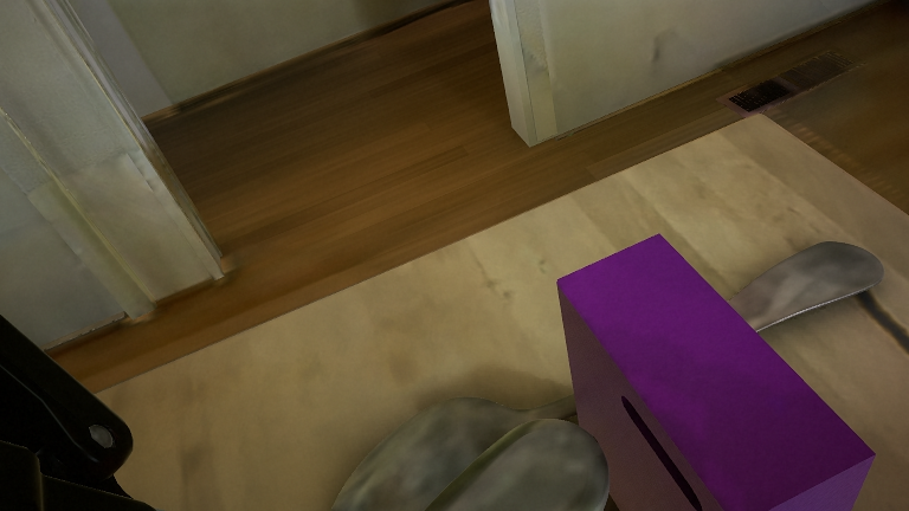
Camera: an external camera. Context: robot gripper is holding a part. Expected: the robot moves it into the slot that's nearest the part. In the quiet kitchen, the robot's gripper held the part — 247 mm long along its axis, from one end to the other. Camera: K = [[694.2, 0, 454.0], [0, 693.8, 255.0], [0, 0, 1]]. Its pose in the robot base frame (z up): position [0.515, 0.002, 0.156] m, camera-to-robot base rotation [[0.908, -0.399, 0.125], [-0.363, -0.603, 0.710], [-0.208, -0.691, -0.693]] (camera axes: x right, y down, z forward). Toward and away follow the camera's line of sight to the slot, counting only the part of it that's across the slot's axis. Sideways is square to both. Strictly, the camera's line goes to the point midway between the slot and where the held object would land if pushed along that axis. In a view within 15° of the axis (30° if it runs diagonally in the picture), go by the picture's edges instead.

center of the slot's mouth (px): (659,450)
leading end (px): (596,440)
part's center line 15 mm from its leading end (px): (536,485)
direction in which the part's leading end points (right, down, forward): [0.81, -0.58, 0.08]
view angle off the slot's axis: 75.0°
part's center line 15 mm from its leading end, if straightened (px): (529,472)
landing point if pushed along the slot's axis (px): (633,422)
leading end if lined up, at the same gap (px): (619,470)

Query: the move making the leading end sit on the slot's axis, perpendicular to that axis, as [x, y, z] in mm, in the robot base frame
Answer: [0.0, -9.3, 3.2]

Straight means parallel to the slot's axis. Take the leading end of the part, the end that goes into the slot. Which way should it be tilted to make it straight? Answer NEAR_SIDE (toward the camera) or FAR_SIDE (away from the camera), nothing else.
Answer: FAR_SIDE

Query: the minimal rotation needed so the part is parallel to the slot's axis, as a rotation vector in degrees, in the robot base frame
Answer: [0, 10, -7]

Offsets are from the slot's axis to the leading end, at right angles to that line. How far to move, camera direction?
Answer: 7 mm toward the camera.

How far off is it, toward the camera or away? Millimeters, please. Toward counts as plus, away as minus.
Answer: -7 mm

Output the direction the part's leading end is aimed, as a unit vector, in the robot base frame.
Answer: [0.98, 0.12, 0.18]

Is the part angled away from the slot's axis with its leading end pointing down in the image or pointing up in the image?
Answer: up

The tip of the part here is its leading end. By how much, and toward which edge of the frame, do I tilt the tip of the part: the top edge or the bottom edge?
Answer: 10.6° toward the bottom edge

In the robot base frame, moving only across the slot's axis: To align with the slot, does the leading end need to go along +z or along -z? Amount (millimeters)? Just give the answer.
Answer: 3 mm +z
